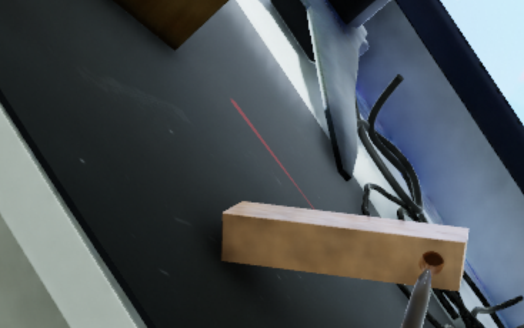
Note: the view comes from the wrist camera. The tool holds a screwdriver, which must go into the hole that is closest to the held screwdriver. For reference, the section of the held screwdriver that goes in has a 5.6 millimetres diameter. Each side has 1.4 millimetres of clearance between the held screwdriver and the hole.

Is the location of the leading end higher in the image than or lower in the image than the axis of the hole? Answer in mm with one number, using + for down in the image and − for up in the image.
-1
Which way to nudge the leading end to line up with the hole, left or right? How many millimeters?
0 mm
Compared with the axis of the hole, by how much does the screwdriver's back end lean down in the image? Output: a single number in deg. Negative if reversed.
18
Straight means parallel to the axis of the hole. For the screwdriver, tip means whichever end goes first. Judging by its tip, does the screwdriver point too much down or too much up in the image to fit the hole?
up
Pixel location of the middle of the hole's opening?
(431, 263)
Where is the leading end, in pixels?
(427, 270)
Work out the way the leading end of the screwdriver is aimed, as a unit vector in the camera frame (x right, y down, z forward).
[0.21, -0.62, 0.76]
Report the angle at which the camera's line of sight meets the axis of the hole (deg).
14
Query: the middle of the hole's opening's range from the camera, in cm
29.2 cm
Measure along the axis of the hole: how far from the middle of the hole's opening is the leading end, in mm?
Unclear when looking along the axis: probably 4 to 34 mm. A side view would help.
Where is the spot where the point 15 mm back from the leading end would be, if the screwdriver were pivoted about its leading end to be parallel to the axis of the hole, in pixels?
(423, 281)
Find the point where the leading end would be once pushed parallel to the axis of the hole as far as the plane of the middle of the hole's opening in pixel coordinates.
(431, 261)
